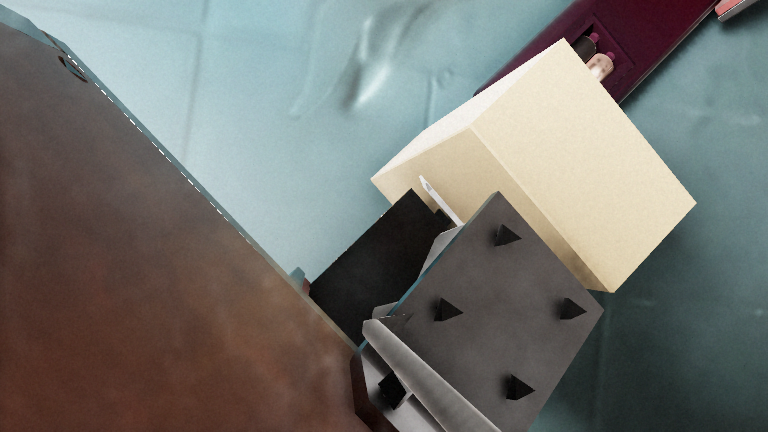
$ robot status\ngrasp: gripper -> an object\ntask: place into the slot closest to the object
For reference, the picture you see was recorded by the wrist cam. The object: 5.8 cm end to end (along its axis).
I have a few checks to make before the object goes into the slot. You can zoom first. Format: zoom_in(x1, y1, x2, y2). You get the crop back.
zoom_in(280, 100, 550, 370)
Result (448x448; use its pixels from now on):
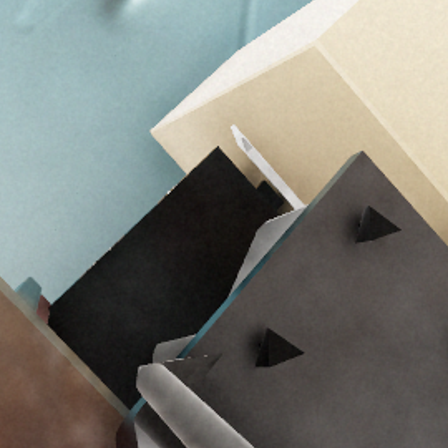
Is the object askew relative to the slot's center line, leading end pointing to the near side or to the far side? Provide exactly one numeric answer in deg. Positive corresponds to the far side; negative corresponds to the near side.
4.0
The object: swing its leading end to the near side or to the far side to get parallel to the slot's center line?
Near side
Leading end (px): (273, 191)
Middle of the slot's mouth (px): (291, 197)
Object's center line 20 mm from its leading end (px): (202, 261)
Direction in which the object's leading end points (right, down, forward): [0.70, -0.67, 0.25]
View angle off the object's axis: 70.8°
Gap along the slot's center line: 1.3 mm
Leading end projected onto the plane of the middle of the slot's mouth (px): (277, 187)
